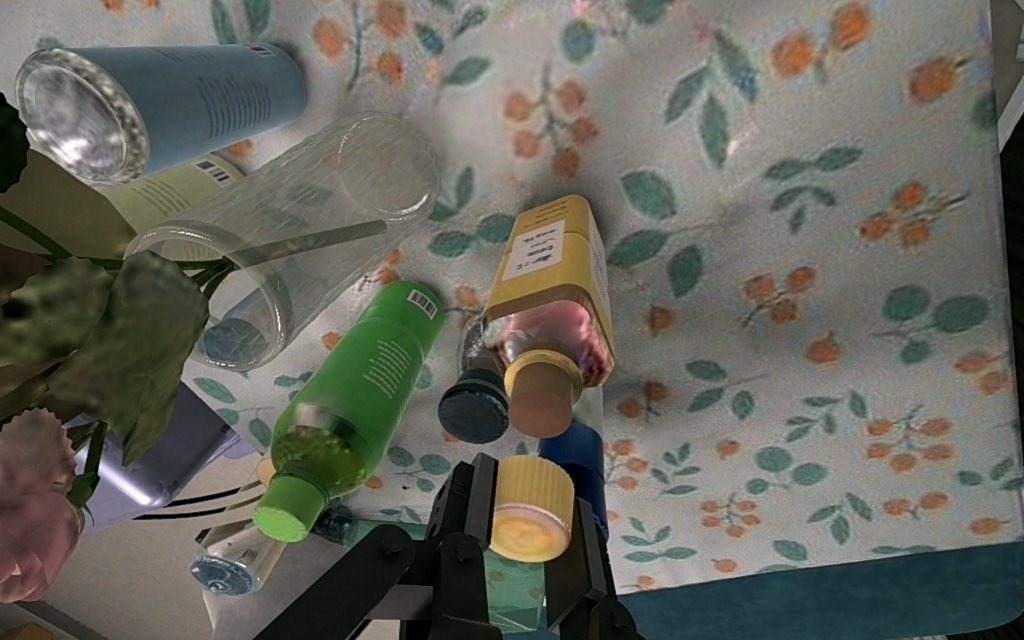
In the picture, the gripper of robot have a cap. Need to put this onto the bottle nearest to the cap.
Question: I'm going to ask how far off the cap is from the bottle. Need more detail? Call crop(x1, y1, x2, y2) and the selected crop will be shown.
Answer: crop(430, 330, 660, 560)
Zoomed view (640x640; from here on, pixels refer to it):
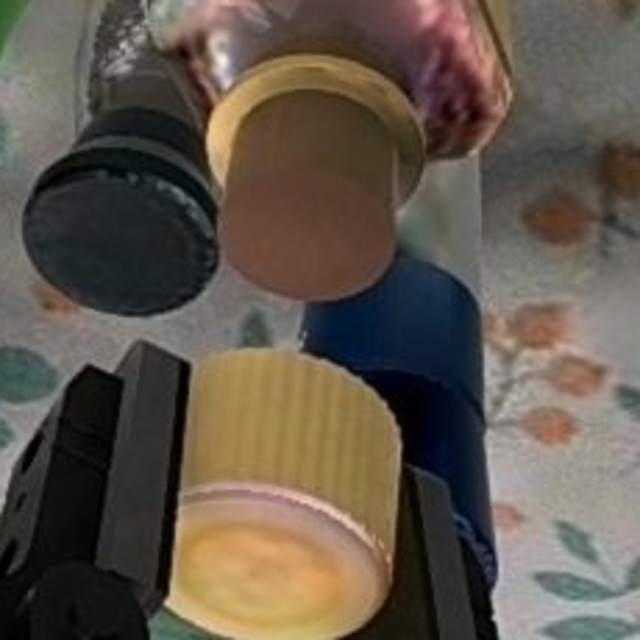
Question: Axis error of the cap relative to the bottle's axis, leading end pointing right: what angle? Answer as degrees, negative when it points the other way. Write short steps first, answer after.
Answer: Leading end at (277, 431)
10 mm back along its center line: (267, 500)
If it were straight, that would be at (269, 500)
The difference has a component of 1.8 px left
At about 8.43 px/mm, that's 1.8 / 8.43 = 0.2 mm
Its tail end leans asin(0.2 / 10) = 1° that way, so its leading end points right
Answer: 1
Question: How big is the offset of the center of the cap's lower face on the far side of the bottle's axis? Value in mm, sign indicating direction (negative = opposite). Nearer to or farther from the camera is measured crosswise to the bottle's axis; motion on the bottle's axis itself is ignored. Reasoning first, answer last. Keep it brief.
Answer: Leading end at (277, 431), bottle at (305, 236)
Gap along the axis ≈ 31.7 mm
Pushed straight on, it lands at (300, 252)
Its miss has a component of 16.6 px away from the camera
Scale that way ≈ 5.06 px/mm
Offset = 16.6 / 5.06 = 3.3 mm
Answer: 3.3
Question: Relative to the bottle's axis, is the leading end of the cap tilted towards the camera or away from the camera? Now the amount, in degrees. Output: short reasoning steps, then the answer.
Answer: Leading end at (277, 431)
10 mm back along its center line: (267, 500)
If it were straight, that would be at (269, 500)
The difference has a component of 0.4 px away from the camera
At about 5.27 px/mm, that's 0.4 / 5.27 = 0.1 mm
Its tail end leans asin(0.1 / 10) = 1° that way, so its leading end points towards the camera
Answer: towards, 1 deg
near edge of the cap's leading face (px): (288, 347)
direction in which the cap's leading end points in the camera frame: [0.16, -0.53, 0.83]
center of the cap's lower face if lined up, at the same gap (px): (283, 414)
